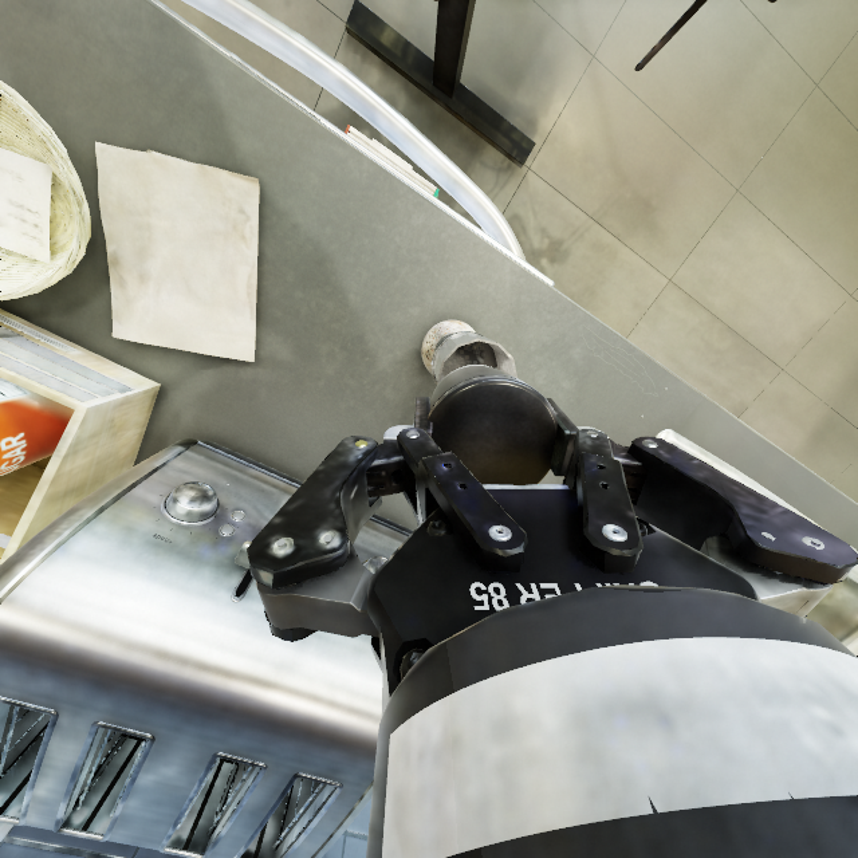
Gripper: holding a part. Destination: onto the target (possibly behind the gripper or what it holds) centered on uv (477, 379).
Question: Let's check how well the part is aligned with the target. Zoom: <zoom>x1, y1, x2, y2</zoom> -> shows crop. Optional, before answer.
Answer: <zoom>370, 310, 560, 500</zoom>
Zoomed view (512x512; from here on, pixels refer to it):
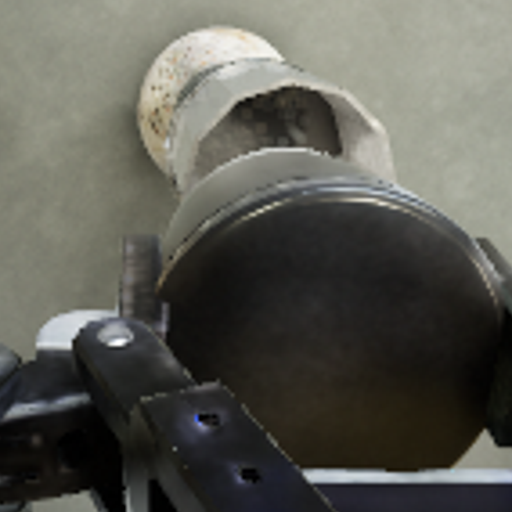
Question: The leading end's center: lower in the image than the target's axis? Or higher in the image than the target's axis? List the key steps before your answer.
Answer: Leading end at (279, 265), target at (290, 189)
Gap along the axis ≈ 21.1 mm
Pushed straight on, it lands at (264, 240)
Its miss has a component of 50.8 px down in the image
Scale that way ≈ 4.25 px/mm
Offset = 50.8 / 4.25 = 12.0 mm
Final answer: lower
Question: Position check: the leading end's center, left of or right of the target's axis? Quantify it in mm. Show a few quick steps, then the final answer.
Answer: Leading end at (279, 265), target at (290, 189)
Gap along the axis ≈ 21.1 mm
Pushed straight on, it lands at (264, 240)
Its miss has a component of 23.7 px left
Scale that way ≈ 4.31 px/mm
Offset = 23.7 / 4.31 = 5.5 mm
Final answer: left, 5.5 mm
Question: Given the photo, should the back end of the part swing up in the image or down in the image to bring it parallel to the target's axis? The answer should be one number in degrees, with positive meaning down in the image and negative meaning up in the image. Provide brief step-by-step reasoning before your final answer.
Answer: Leading end at (279, 265)
50 mm back along its center line: (321, 366)
If it were straight, that would be at (333, 355)
The difference has a component of 10.4 px down in the image
At about 5.81 px/mm, that's 10.4 / 5.81 = 1.8 mm
Its back end leans asin(1.8 / 50) = 2° that way, so its leading end points up in the image
Final answer: -2
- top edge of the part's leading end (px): (286, 146)
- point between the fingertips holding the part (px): (295, 277)
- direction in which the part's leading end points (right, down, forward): [-0.01, -0.38, 0.93]
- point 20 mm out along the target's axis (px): (307, 208)
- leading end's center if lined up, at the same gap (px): (308, 210)
